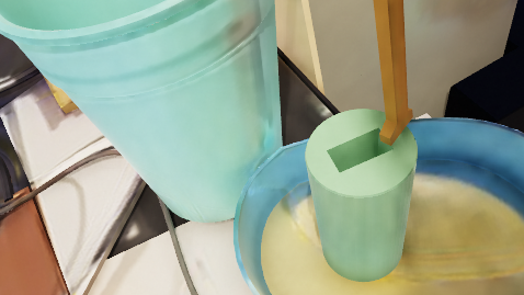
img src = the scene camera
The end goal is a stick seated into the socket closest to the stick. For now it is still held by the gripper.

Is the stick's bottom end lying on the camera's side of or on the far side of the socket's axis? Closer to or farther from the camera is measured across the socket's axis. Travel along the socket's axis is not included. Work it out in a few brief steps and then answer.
Bottom at (396, 129), socket at (359, 149)
Gap along the axis ≈ 2.6 mm
Pushed straight in, it lands at (396, 135)
Its miss has a component of 14.2 px away from the camera
Scale that way ≈ 3.17 px/mm
Offset = 14.2 / 3.17 = 4.5 mm
=> far side
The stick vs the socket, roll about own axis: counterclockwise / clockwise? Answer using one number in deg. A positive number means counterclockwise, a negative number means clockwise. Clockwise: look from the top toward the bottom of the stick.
+29
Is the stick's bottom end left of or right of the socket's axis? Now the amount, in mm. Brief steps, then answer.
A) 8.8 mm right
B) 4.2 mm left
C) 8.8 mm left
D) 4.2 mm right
Bottom at (396, 129), socket at (359, 149)
Gap along the axis ≈ 2.6 mm
Pushed straight in, it lands at (396, 135)
Its miss has a component of 36.3 px right
Scale that way ≈ 4.13 px/mm
Offset = 36.3 / 4.13 = 8.8 mm
=> A
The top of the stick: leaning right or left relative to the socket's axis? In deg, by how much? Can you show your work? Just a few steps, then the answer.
Bottom at (396, 129)
30 mm back along its center line: (389, 36)
If it were straight, that would be at (405, 33)
The difference has a component of 15.9 px left
At about 5.42 px/mm, that's 15.9 / 5.42 = 2.9 mm
Its top leans asin(2.9 / 30) = 6° that way, so its bottom points right
=> 6 degrees left
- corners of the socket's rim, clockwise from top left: (325, 150), (378, 127), (394, 148), (339, 172)
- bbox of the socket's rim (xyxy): [325, 127, 394, 172]
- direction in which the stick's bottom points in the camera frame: [0.34, 0.50, 0.80]
